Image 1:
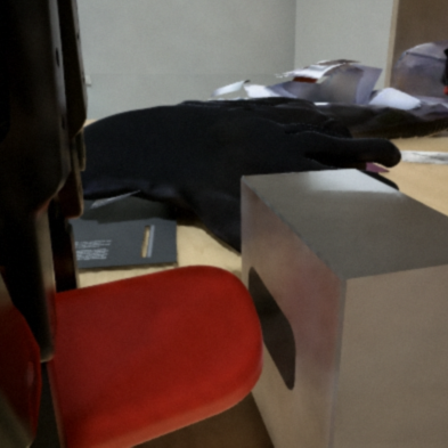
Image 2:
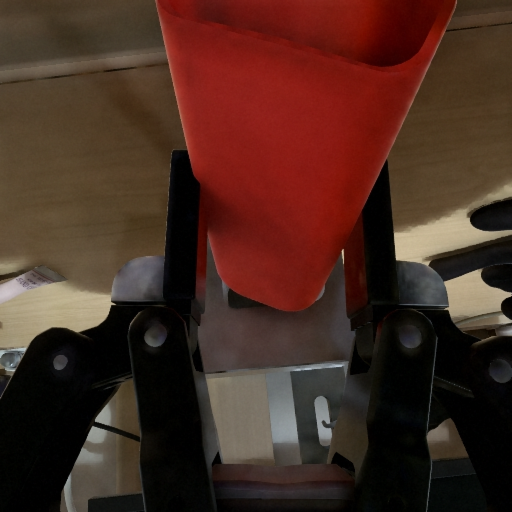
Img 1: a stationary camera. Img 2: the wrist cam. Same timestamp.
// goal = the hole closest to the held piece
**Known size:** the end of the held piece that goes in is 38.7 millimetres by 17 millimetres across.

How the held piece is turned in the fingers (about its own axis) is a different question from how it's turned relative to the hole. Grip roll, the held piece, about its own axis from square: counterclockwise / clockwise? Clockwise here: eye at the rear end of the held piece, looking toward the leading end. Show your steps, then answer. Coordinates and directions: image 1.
Across its leading end, its midline runs from (245, 285) to (269, 356)
Square in the fingers, that would run from (246, 295) to (268, 346)
So it's rolled about 21° clockwise
Final answer: clockwise
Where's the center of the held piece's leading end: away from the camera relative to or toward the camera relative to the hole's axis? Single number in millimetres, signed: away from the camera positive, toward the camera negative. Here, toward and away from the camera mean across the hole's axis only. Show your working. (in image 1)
Image 1: leading end at (256, 318), hole at (268, 321)
Image 2: leading end at (268, 287), hole at (273, 282)
Let g be the gap along the axis, d the offset away from image 1's camera, and s the offset downward in image 1
s ≈ -1.1 mm
In image 1 it looks 2.8 mm out along the axis: 0.96 g + 0.26 d = 2.8
In image 2 it looks -1.8 mm across the axis (right is positive): 0.69 d - 0.72 s = -1.8
Solving: g = 3.9 mm, d = -3.8 mm
Final answer: -3.8
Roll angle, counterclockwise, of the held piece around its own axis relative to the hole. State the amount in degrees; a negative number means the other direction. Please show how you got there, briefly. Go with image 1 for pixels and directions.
Across its leading end, its midline runs from (245, 285) to (269, 356)
Matched to the hole, that would run from (246, 298) to (267, 342)
So it's rolled about 27° clockwise
Final answer: -27
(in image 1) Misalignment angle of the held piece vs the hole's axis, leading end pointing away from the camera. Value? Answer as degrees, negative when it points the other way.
-7
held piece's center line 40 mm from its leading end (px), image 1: (92, 366)
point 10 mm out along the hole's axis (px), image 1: (230, 327)
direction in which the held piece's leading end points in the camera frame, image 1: [0.95, -0.23, 0.22]
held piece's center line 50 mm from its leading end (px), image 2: (275, 213)
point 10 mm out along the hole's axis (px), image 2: (274, 275)
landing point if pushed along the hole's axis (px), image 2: (268, 290)
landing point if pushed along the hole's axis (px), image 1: (271, 316)
